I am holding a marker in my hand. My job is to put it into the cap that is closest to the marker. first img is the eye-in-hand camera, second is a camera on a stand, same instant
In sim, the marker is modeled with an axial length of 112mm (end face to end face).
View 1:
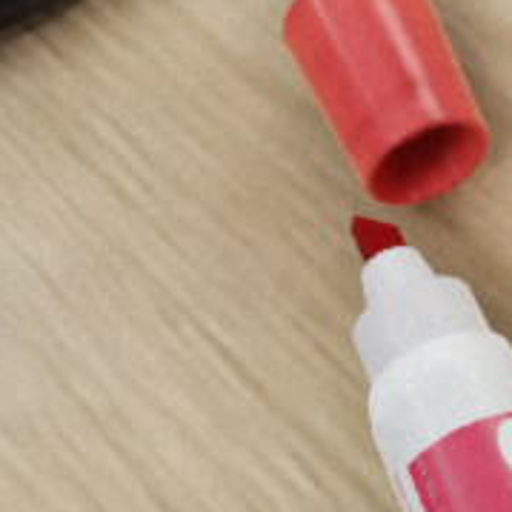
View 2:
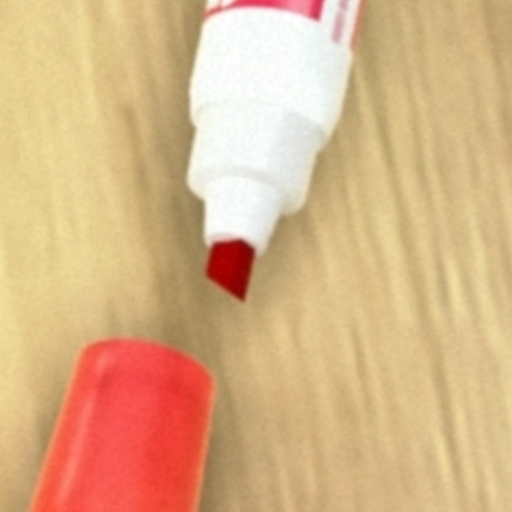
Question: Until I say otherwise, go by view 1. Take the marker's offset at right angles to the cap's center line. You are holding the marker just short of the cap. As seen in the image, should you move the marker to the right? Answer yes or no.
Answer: Yes
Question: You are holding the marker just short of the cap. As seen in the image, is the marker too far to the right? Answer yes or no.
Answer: No
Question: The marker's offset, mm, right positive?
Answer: -9.0 mm
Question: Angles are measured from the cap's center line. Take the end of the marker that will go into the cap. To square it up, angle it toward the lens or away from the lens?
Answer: Toward the lens
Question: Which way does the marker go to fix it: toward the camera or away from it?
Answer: Away from the camera, 5.8 mm.
